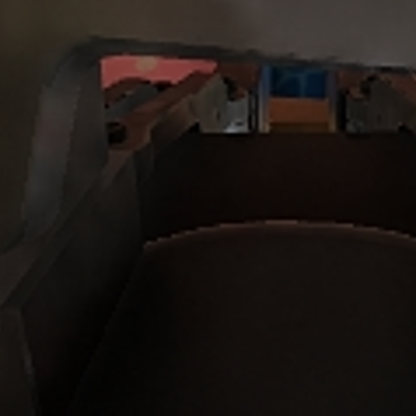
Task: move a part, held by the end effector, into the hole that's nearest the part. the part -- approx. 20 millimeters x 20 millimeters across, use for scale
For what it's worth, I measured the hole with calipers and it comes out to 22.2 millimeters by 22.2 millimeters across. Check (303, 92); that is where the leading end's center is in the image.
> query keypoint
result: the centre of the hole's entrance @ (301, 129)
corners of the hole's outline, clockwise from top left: (270, 121), (331, 121), (336, 137), (267, 137)
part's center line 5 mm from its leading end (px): (303, 78)
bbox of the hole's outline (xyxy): [267, 121, 336, 137]
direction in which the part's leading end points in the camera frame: [0.01, 0.97, 0.24]
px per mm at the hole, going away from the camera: 0.7
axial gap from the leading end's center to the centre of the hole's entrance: 14 mm
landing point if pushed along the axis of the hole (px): (303, 132)
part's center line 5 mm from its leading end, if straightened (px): (303, 78)
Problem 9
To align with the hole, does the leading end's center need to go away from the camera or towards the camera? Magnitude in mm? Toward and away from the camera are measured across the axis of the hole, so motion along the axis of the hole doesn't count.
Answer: Can't tell exactly from this view: probably between 3 mm towards and 18 mm away. I'd look again from closer, or from another side.
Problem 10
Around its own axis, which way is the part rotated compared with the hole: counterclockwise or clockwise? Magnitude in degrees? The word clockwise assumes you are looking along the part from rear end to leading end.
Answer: 18 degrees clockwise
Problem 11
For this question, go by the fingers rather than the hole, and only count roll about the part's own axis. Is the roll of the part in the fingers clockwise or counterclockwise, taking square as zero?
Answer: clockwise
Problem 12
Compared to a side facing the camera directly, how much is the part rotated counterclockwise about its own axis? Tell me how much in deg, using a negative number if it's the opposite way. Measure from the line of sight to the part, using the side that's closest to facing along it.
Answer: -17
